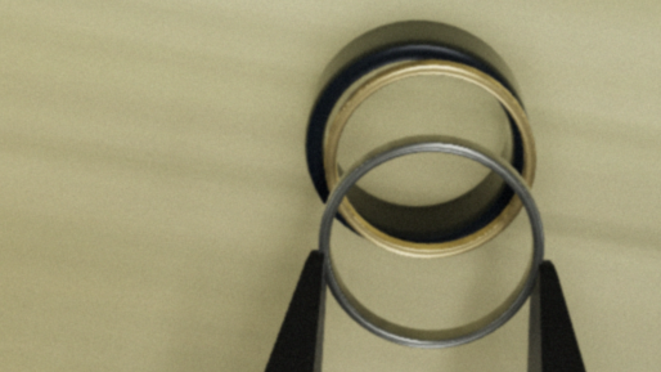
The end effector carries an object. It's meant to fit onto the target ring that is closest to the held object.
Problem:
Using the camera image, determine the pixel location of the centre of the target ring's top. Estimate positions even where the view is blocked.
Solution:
(430, 166)

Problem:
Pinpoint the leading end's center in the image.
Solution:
(431, 239)

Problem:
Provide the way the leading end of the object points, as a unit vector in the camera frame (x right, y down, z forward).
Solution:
[-0.01, -0.42, 0.91]

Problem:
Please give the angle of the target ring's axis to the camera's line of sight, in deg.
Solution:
24.3°

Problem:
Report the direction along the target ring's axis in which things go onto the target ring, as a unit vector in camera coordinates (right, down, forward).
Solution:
[-0.03, -0.49, 0.87]

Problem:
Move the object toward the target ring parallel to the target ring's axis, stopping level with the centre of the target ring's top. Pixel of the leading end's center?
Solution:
(429, 191)

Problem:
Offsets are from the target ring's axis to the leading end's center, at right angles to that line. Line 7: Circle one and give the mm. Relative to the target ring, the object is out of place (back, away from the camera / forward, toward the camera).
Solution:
Back, away from the camera, 2.8 mm

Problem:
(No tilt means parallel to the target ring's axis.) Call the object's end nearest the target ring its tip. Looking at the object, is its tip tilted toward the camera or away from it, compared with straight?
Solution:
away

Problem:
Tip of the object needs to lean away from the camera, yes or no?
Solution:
No
